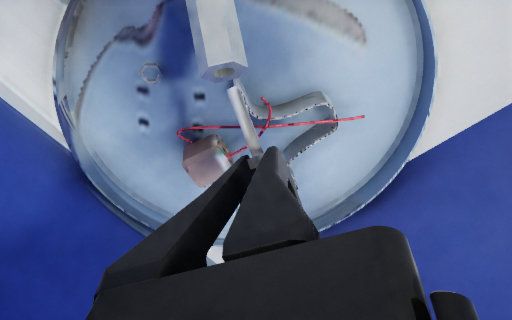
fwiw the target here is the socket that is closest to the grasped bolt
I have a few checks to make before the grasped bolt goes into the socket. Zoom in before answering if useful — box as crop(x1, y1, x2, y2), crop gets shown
crop(160, 50, 310, 200)
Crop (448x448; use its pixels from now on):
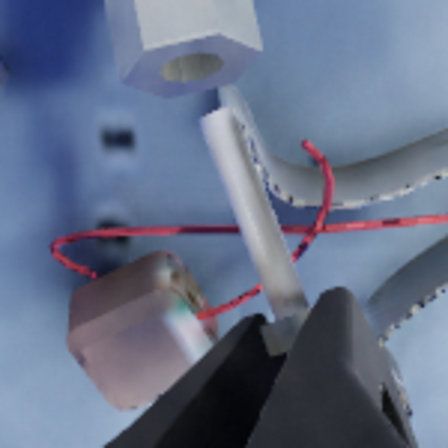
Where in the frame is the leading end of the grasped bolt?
[216, 113]
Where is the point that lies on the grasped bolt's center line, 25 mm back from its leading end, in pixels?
[287, 299]
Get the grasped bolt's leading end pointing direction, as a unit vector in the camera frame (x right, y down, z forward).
[-0.36, -0.93, -0.02]
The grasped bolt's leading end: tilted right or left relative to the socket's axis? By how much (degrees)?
left, 9°
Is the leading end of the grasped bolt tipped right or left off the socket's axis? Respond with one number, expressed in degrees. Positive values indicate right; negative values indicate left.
-9
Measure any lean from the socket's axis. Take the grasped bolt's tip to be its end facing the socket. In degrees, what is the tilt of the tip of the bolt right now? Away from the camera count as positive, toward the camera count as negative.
-13°
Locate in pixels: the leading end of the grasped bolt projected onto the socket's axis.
[201, 116]
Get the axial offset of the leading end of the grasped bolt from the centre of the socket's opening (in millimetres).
6.7 mm
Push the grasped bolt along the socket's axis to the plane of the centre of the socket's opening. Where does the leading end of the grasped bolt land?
[206, 65]
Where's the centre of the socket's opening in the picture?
[191, 67]
